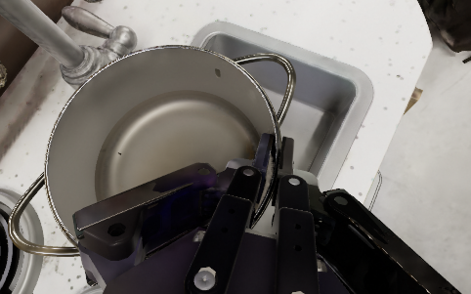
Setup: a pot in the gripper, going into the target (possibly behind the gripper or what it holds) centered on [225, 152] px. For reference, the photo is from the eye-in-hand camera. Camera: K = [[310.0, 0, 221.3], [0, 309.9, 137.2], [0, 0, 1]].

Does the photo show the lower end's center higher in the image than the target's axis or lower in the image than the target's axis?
lower
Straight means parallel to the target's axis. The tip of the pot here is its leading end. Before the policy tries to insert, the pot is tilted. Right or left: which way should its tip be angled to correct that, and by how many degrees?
Right, 4.1 degrees
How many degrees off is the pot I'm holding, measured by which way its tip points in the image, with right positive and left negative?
-4.1°
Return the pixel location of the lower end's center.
[183, 172]
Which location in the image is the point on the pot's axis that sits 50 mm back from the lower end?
[165, 151]
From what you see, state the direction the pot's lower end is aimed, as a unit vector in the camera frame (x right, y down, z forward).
[0.10, 0.35, 0.93]
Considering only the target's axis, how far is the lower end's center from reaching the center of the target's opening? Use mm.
Hard to tell from this far: probably 49 to 79 mm. A closer look would settle it.
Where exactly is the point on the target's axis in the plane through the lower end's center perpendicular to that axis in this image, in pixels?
[213, 132]
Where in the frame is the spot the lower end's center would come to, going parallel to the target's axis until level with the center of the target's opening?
[201, 185]
